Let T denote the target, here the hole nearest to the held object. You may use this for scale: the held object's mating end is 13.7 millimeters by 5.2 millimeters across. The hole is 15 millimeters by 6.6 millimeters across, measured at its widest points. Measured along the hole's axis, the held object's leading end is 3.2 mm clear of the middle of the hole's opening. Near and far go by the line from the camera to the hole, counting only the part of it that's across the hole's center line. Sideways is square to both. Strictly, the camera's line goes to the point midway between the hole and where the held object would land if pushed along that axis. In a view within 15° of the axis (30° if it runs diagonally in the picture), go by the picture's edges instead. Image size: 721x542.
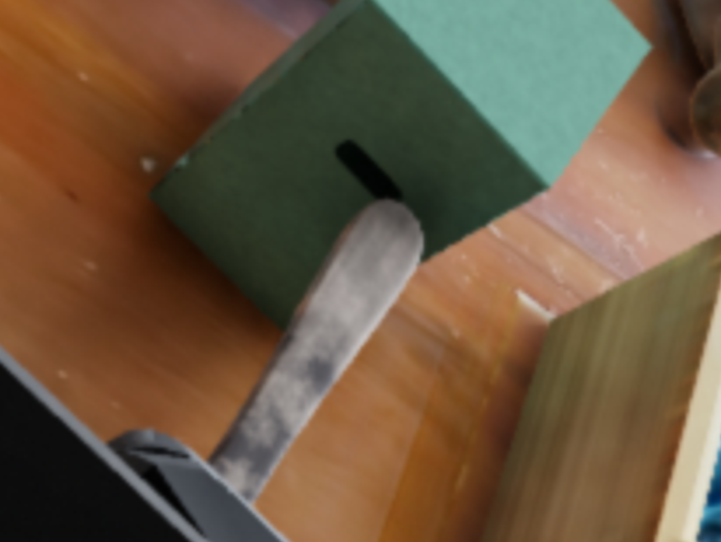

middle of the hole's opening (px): (369, 174)
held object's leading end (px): (401, 215)
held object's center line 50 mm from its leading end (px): (296, 378)
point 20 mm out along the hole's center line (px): (312, 243)
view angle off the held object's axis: 36 deg
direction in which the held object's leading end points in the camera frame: [0.43, -0.59, 0.69]
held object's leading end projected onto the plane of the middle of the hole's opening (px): (410, 204)
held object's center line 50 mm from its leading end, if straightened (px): (253, 404)
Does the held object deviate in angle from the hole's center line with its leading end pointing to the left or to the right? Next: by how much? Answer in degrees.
left, 3 deg
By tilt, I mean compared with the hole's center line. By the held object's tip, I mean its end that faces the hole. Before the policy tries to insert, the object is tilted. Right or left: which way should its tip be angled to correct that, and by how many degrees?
Right, 3 degrees
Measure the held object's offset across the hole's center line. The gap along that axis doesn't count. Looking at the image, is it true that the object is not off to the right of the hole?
No
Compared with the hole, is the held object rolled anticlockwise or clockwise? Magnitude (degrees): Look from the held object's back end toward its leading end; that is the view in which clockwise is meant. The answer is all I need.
anticlockwise, 1 deg
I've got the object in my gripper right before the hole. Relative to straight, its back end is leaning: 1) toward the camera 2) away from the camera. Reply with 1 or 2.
1
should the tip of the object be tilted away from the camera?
no
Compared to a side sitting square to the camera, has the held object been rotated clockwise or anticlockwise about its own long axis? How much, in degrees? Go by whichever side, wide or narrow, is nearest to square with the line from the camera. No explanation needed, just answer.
clockwise, 16 deg
